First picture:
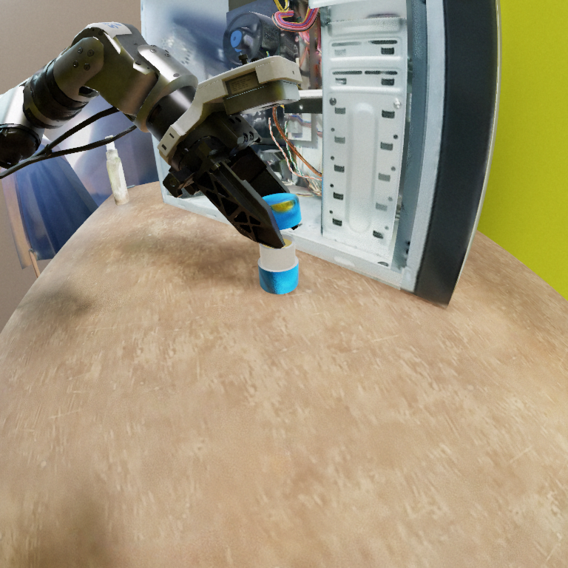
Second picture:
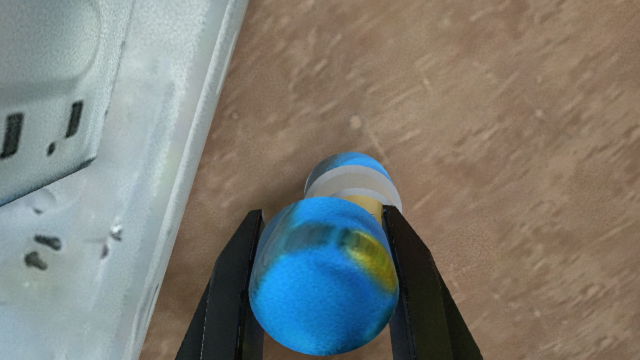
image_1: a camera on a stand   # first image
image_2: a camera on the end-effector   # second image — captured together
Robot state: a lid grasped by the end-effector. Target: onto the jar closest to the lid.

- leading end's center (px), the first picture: (279, 222)
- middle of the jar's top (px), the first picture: (277, 241)
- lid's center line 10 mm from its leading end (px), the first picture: (277, 210)
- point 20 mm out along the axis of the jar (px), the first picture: (275, 216)
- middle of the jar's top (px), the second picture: (355, 234)
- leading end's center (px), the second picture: (323, 254)
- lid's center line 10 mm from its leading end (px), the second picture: (323, 277)
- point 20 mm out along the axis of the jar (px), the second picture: (362, 266)
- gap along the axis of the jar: 12 mm
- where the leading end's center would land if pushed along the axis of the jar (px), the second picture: (323, 236)
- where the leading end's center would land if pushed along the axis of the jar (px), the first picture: (280, 236)
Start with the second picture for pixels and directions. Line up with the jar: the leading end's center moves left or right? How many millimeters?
9 mm right
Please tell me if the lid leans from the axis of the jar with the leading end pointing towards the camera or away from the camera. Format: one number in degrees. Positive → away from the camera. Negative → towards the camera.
-7.2
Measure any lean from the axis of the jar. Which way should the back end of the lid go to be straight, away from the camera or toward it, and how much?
Toward the camera, 7.2 degrees.
